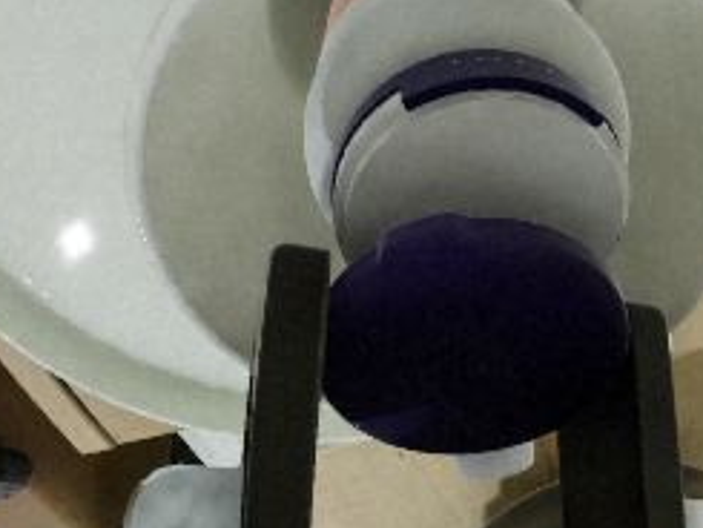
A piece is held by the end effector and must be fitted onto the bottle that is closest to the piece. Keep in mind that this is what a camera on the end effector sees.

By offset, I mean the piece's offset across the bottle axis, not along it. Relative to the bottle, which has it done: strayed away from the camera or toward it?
away

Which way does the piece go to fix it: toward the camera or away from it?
Toward the camera, 10 mm.

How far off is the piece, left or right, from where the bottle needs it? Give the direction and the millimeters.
4 mm left

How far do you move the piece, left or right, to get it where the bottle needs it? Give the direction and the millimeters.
4 mm right

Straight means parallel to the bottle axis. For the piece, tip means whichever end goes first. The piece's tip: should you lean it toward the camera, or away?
away

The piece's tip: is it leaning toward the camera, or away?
toward

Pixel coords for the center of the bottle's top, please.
[487, 228]

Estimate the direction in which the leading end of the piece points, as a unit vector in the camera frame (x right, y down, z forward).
[-0.16, -0.61, 0.78]

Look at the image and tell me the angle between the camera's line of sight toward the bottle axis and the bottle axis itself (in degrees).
35.5 degrees

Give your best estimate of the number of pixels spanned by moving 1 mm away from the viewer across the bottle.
6.6

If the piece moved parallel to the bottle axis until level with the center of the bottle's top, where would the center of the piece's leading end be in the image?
[463, 295]
